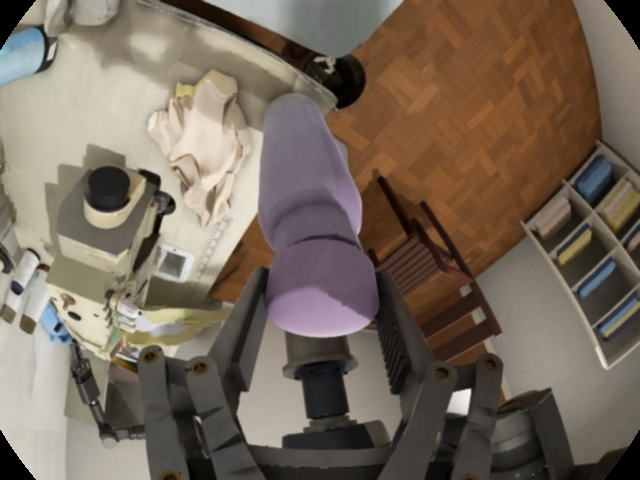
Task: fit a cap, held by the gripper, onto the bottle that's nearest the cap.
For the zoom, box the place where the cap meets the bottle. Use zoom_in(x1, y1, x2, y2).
zoom_in(240, 160, 390, 310)
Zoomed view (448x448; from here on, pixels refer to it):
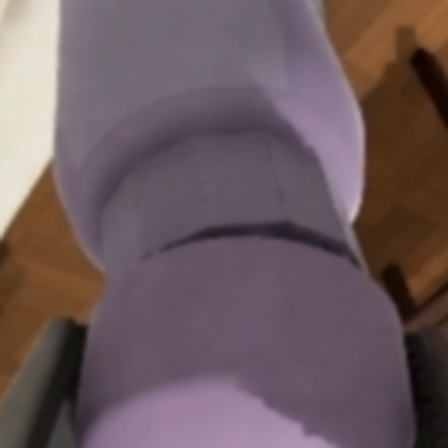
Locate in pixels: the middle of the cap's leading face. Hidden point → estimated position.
(244, 339)
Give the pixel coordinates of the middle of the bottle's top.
(240, 316)
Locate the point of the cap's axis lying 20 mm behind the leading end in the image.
(244, 437)
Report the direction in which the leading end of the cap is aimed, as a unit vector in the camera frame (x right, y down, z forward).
[0.01, -0.73, 0.68]
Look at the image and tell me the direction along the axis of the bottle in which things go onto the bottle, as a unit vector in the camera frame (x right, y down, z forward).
[-0.15, -0.72, 0.68]
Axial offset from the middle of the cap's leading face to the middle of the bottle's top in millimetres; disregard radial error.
5.0 mm
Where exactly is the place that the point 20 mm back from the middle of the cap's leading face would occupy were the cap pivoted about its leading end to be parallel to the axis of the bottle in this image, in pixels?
(263, 435)
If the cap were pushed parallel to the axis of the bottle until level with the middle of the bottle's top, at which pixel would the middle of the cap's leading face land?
(240, 317)
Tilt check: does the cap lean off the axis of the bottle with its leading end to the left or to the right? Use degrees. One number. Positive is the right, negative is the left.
9
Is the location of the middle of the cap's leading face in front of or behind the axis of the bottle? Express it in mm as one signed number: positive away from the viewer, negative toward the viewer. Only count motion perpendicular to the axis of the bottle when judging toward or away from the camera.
0.3
